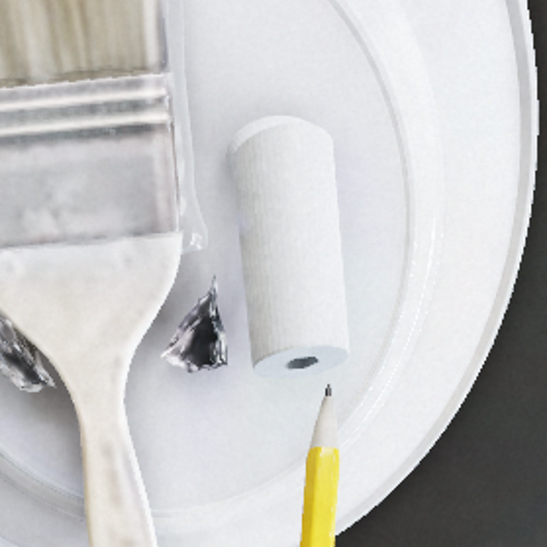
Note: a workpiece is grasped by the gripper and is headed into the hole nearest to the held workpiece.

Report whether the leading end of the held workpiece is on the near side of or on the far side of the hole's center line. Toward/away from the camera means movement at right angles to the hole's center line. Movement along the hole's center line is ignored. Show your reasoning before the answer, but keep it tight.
Leading end at (329, 384), hole at (300, 363)
Gap along the axis ≈ 7.2 mm
Pushed straight in, it lands at (325, 348)
Its miss has a component of 10.5 px to the near side
Scale that way ≈ 1.45 px/mm
Offset = 10.5 / 1.45 = 7.2 mm
Answer: near side
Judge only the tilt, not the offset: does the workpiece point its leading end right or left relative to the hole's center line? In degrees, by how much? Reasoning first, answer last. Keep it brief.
Leading end at (329, 384)
20 mm back along its center line: (321, 481)
If it were straight, that would be at (337, 480)
The difference has a component of 16.0 px left
At about 4.68 px/mm, that's 16.0 / 4.68 = 3.4 mm
Its back end leans asin(3.4 / 20) = 10° that way, so its leading end points right
Answer: 10° right
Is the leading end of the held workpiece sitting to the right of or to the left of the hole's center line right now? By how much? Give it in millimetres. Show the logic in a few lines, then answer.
Leading end at (329, 384), hole at (300, 363)
Gap along the axis ≈ 7.2 mm
Pushed straight in, it lands at (325, 348)
Its miss has a component of 26.6 px right
Scale that way ≈ 4.69 px/mm
Offset = 26.6 / 4.69 = 5.7 mm
Answer: 5.7 mm right
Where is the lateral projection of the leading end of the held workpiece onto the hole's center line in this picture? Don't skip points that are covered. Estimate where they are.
(303, 397)
